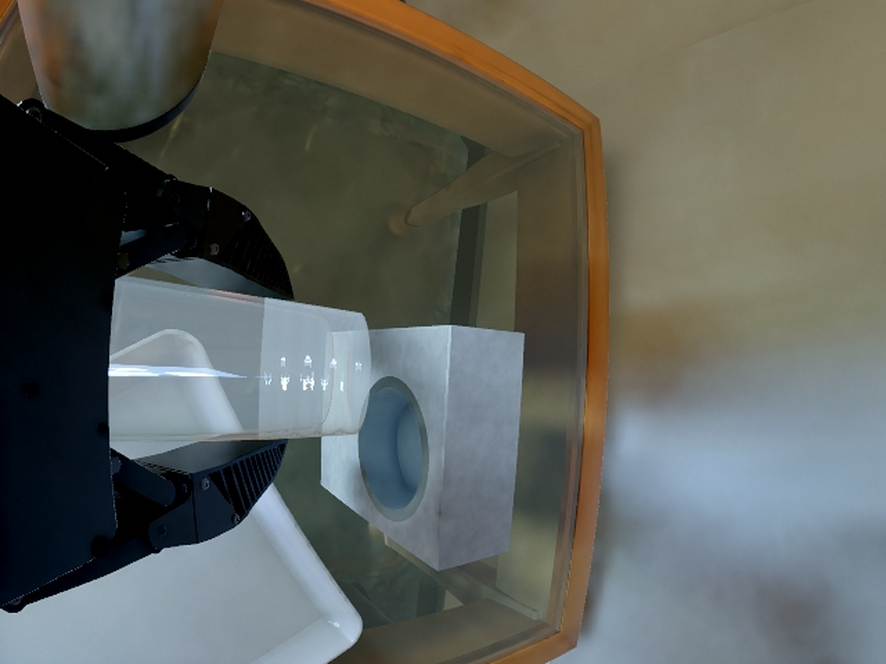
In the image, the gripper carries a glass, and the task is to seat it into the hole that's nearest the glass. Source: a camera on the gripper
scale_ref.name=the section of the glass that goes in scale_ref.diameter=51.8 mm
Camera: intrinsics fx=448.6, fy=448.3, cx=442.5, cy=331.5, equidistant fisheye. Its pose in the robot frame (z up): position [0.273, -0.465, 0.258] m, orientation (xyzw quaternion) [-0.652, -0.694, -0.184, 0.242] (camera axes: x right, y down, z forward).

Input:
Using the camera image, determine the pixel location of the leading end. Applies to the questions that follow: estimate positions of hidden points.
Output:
(357, 373)
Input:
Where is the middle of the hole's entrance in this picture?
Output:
(388, 449)
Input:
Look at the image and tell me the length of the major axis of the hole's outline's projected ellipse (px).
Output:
123
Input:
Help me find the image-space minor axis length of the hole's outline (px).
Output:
59
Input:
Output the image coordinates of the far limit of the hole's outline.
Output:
(362, 445)
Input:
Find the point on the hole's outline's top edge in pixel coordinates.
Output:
(387, 387)
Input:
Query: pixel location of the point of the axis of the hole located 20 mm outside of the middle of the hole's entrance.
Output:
(345, 451)
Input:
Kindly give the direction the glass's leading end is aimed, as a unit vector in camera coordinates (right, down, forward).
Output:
[0.92, 0.07, 0.39]
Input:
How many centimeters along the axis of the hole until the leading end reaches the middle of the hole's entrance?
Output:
1.76 cm
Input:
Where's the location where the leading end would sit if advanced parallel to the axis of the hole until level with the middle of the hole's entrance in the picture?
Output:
(395, 375)
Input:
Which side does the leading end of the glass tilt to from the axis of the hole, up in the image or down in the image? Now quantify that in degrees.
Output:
1 deg down
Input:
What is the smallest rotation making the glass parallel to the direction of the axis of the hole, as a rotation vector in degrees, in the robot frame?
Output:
[-12, 0, 0]
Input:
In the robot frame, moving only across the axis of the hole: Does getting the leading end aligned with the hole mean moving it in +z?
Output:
No
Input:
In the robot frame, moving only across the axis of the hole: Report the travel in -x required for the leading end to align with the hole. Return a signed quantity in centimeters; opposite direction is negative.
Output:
-3.26
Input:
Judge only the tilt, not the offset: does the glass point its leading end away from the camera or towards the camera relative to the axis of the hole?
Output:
Towards
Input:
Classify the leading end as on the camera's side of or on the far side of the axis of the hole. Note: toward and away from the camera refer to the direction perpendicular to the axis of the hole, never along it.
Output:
Camera's side
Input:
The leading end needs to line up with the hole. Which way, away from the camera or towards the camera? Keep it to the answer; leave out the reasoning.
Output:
Away
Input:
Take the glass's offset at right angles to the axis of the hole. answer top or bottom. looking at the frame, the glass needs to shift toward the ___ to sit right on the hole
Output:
bottom
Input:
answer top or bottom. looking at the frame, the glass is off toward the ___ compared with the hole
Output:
top
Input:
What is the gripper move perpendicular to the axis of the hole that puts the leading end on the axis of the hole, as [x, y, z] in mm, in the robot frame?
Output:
[32.6, 0.0, -4.6]
